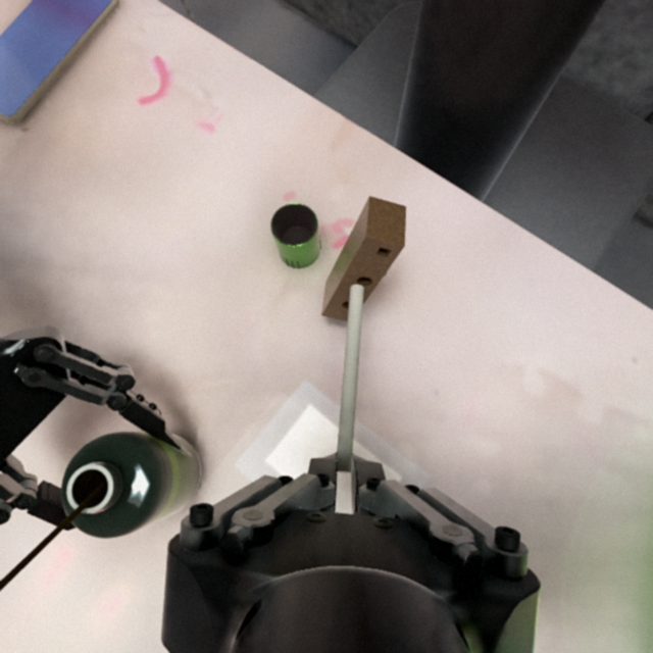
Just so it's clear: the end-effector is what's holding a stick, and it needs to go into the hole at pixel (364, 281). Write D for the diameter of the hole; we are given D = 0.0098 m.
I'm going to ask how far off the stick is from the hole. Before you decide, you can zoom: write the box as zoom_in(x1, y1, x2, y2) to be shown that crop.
zoom_in(320, 230, 430, 340)
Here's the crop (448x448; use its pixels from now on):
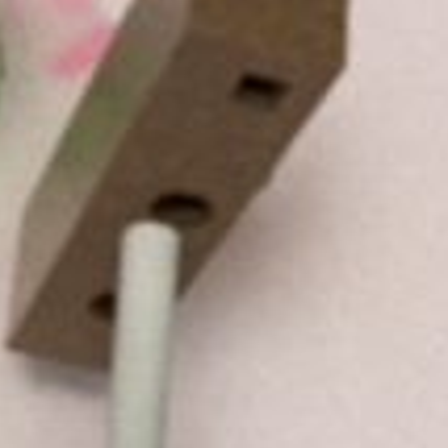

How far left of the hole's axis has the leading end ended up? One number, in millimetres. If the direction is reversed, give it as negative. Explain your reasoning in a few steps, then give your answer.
Leading end at (151, 234), hole at (181, 210)
Gap along the axis ≈ 12.7 mm
Pushed straight in, it lands at (158, 162)
Its miss has a component of 27.1 px left
Scale that way ≈ 6.73 px/mm
Offset = 27.1 / 6.73 = 4.0 mm
Final answer: +4.0

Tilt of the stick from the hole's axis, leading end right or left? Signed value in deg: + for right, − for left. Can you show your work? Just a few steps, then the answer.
Leading end at (151, 234)
30 mm back along its center line: (136, 426)
If it were straight, that would be at (134, 419)
The difference has a component of 2.4 px right
At about 7.38 px/mm, that's 2.4 / 7.38 = 0.3 mm
Its back end leans asin(0.3 / 30) = 1° that way, so its leading end points left
Final answer: -1

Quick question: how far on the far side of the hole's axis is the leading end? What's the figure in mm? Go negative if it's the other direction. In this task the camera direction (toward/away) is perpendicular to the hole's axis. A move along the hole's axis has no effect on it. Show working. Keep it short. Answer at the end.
Leading end at (151, 234), hole at (181, 210)
Gap along the axis ≈ 12.7 mm
Pushed straight in, it lands at (158, 162)
Its miss has a component of 46.5 px toward the camera
Scale that way ≈ 3.8 px/mm
Offset = 46.5 / 3.8 = 12.2 mm
Final answer: -12.2

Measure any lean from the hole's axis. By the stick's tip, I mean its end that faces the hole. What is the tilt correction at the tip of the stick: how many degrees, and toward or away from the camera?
5° away from the camera

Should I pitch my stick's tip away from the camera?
Yes.
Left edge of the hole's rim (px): (148, 208)
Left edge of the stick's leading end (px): (123, 232)
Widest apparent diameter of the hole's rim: 64 px
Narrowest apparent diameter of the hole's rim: 36 px
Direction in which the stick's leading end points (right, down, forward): [0.09, -0.92, 0.39]
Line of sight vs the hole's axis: 56°
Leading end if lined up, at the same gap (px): (175, 281)
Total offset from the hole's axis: 12.9 mm
